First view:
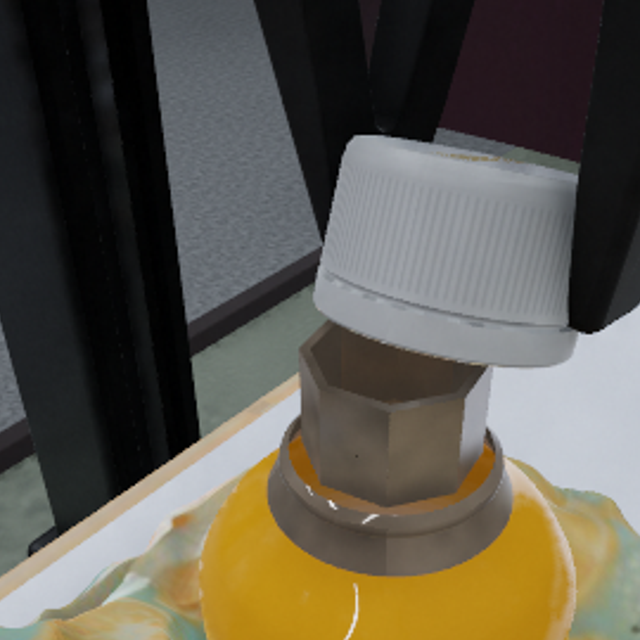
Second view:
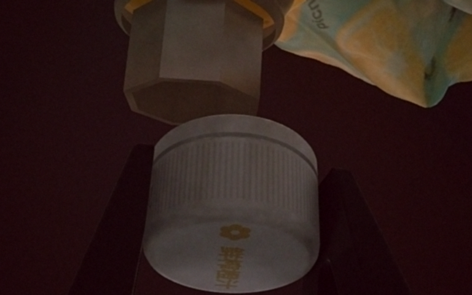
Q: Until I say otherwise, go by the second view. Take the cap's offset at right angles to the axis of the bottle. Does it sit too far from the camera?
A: Yes.

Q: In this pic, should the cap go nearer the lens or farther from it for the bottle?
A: Nearer

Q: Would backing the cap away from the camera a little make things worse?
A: Yes

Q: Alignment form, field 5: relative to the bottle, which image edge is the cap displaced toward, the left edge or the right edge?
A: Right edge

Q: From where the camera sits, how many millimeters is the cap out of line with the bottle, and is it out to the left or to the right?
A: 8 mm, to the right

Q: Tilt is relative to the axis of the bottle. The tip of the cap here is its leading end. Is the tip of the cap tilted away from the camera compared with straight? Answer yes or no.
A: yes

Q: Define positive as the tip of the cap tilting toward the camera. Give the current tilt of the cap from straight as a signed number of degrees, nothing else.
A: -21

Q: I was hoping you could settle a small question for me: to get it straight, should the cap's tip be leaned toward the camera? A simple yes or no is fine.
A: Yes
